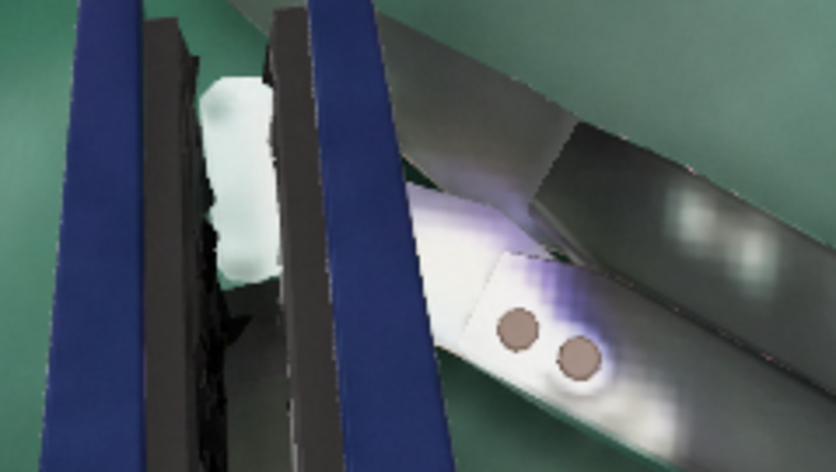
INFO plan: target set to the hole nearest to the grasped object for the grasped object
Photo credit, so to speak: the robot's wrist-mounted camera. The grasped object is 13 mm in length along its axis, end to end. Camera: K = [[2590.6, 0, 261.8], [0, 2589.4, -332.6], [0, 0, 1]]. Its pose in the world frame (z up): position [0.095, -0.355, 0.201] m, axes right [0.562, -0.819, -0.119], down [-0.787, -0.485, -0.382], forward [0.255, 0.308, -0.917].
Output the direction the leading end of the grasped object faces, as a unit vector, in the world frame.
[-0.63, -0.46, -0.63]

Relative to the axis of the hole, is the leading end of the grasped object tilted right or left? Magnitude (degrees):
left, 7 degrees

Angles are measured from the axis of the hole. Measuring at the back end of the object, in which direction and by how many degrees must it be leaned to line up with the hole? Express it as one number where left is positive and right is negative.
+7°

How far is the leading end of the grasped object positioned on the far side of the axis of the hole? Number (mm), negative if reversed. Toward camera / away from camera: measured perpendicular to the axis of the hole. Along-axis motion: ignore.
-2.8

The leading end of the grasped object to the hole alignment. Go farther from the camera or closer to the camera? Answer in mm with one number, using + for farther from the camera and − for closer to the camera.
2.8

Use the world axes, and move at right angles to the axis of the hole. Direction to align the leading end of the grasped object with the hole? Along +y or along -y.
+y

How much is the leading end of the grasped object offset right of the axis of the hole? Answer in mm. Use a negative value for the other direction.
4.1

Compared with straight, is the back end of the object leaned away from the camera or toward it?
Away from the camera

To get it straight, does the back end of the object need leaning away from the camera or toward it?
Toward the camera

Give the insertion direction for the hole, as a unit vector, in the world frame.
[-0.45, -0.41, -0.79]
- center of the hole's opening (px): [208, 341]
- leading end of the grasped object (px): [260, 274]
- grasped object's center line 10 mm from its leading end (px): [244, 128]
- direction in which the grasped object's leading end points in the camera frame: [0.09, 0.96, 0.27]
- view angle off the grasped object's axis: 61 degrees
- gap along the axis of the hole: 6.8 mm
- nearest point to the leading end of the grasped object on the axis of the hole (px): [188, 262]
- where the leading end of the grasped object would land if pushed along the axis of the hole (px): [279, 354]
